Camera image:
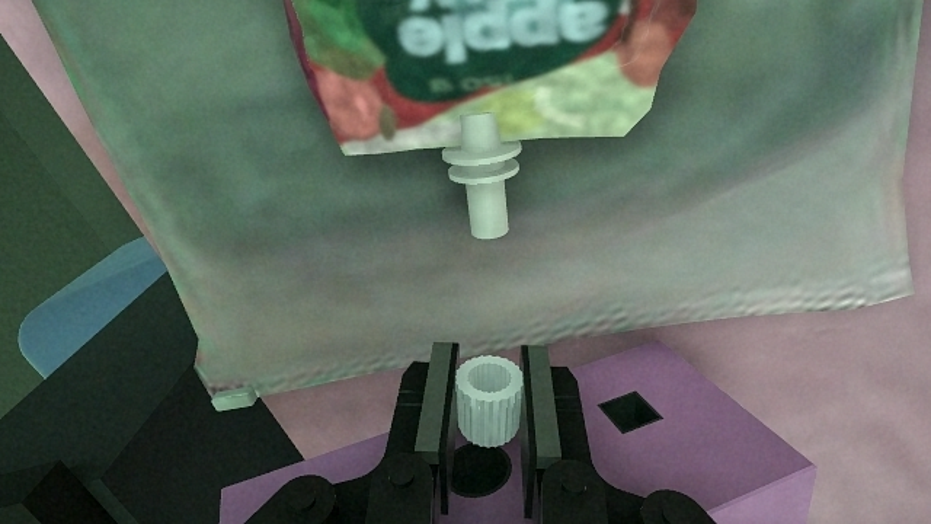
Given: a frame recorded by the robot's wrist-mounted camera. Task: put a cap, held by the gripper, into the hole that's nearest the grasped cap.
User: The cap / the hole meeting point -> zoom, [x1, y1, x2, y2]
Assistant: [400, 340, 580, 520]
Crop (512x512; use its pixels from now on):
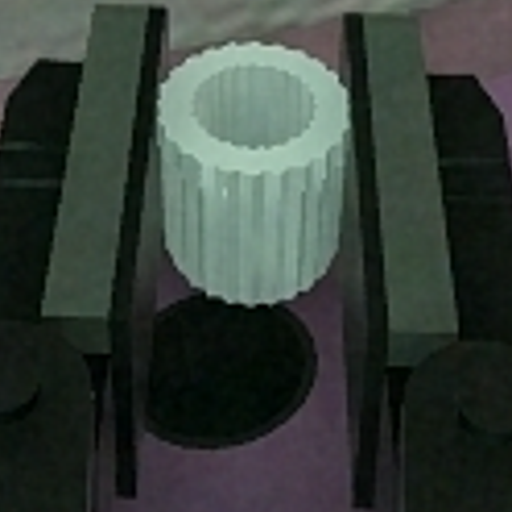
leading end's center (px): [251, 248]
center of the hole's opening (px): [217, 365]
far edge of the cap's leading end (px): [241, 187]
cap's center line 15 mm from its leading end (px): [253, 124]
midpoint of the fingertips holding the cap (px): [252, 134]
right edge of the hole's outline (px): [304, 351]
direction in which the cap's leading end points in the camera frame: [0.01, 0.87, 0.49]
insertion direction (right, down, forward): [0.13, 0.89, 0.44]
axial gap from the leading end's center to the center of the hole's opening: 1.47 cm
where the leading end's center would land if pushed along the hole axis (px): [268, 363]

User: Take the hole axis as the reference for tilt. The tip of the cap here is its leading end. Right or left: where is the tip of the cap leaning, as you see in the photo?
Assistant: left

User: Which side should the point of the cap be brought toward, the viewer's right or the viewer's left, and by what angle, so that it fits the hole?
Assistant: The viewer's right, 7°

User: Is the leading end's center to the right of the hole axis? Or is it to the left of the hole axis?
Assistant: right

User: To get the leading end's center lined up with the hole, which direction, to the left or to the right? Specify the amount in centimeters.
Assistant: left, 0.49 cm

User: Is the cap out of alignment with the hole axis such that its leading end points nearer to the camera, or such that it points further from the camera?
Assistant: further

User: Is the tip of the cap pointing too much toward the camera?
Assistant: No
